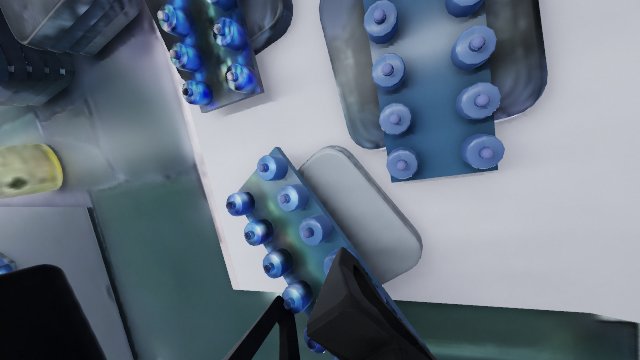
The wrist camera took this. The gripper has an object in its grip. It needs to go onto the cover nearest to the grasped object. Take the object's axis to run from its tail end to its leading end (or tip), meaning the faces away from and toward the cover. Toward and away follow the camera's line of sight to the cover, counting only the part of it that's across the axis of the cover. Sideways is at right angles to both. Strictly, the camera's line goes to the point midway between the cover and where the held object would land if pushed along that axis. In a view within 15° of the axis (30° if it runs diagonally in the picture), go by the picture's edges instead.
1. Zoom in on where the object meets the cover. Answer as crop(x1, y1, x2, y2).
crop(150, 30, 480, 360)
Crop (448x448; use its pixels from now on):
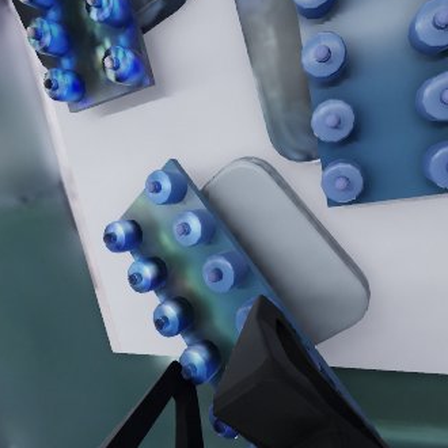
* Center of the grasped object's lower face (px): [224, 309]
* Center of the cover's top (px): [239, 281]
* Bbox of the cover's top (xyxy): [126, 146, 384, 390]
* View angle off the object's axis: 36°
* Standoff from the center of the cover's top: 24.5 mm
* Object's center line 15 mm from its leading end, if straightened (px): [214, 324]
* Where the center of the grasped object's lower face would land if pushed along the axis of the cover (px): [238, 288]
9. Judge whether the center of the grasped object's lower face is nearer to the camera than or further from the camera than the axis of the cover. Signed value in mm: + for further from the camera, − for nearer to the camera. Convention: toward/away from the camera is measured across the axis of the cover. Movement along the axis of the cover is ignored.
4.3
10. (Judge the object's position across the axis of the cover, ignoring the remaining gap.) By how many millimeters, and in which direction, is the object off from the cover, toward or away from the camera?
4.3 mm away from the camera
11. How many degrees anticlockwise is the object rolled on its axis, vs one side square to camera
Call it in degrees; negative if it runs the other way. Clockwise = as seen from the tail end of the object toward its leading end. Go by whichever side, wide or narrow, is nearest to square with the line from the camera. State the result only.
4
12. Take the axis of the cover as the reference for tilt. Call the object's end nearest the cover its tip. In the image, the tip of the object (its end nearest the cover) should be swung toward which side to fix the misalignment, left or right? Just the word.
left
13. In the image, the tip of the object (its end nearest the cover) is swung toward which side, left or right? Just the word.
right
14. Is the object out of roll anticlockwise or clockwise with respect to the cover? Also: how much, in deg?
3° anticlockwise
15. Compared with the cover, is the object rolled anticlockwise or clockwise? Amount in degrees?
3° anticlockwise
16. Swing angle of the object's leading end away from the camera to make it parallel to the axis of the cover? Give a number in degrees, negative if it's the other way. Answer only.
-4
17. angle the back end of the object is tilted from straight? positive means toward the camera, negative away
+4°
